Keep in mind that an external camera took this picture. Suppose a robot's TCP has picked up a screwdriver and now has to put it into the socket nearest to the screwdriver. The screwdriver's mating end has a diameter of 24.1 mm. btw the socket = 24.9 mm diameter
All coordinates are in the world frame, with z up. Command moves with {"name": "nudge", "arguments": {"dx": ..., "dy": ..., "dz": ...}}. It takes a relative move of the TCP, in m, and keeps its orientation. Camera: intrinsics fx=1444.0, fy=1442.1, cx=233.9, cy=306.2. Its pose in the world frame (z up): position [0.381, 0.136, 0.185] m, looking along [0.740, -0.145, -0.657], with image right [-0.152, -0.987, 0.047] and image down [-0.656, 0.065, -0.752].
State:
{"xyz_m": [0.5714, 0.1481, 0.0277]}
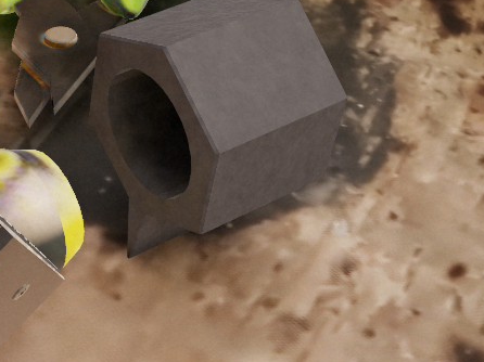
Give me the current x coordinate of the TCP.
0.5714 m
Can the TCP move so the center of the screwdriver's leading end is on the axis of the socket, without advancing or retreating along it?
{"name": "nudge", "arguments": {"dx": 0.0020, "dy": 0.0012, "dz": 0.0036}}
